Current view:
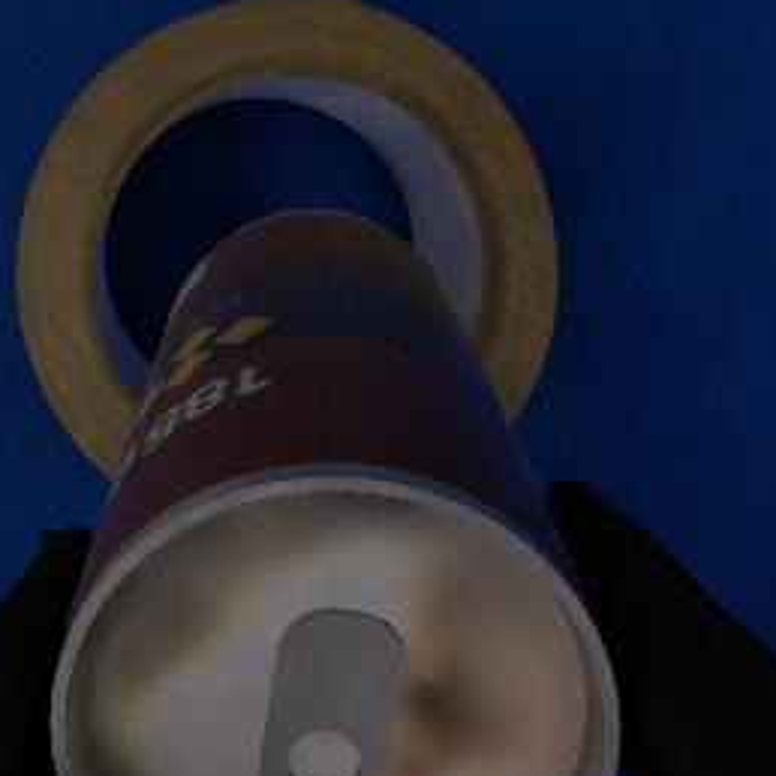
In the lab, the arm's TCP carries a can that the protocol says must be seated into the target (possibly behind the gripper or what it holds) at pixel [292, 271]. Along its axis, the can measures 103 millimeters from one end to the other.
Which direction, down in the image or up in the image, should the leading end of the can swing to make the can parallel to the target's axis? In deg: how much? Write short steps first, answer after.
Leading end at (313, 344)
50 mm back along its center line: (319, 470)
If it were straight, that would be at (373, 399)
The difference has a component of 72.3 px down in the image
At about 7.32 px/mm, that's 72.3 / 7.32 = 9.9 mm
Its tail end leans asin(9.9 / 50) = 11° that way, so its leading end points up in the image
So: 11° down
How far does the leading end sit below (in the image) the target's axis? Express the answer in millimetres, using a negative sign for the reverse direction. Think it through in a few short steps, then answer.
Leading end at (313, 344), target at (292, 271)
Gap along the axis ≈ 16.4 mm
Pushed straight in, it lands at (299, 331)
Its miss has a component of 60.8 px down in the image
Scale that way ≈ 5.11 px/mm
Offset = 60.8 / 5.11 = 11.9 mm
So: 11.9
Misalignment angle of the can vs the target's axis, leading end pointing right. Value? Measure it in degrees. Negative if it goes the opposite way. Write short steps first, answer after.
Leading end at (313, 344)
50 mm back along its center line: (319, 470)
If it were straight, that would be at (373, 399)
The difference has a component of 51.9 px left
At about 7.22 px/mm, that's 51.9 / 7.22 = 7.2 mm
Its tail end leans asin(7.2 / 50) = 8° that way, so its leading end points right
So: 8
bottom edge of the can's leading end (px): (312, 472)
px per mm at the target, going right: 5.1
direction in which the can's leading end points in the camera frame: [0.03, -0.21, 0.98]
